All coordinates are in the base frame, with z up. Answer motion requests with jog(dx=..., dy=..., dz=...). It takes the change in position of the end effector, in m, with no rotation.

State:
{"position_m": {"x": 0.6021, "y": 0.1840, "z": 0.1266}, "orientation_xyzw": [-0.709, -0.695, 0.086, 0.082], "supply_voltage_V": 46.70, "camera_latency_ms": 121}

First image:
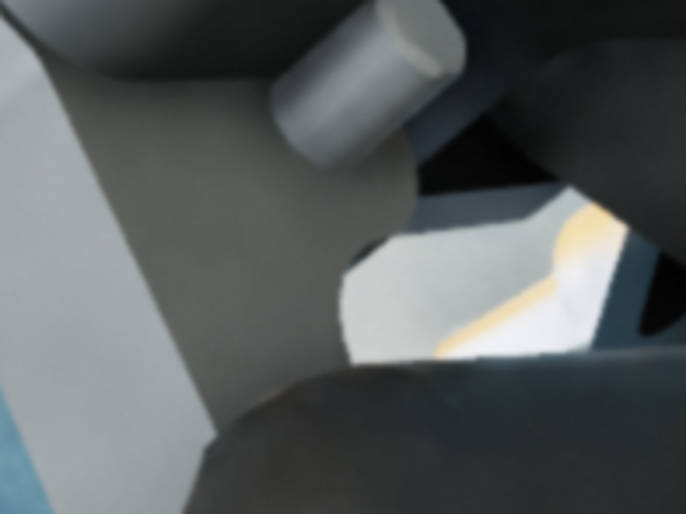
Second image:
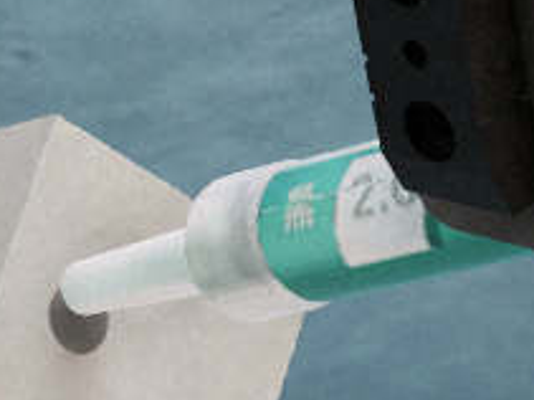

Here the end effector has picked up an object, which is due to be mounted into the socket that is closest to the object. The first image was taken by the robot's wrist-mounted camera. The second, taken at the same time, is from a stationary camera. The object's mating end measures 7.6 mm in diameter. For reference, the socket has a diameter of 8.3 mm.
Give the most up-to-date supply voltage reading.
46.70 V
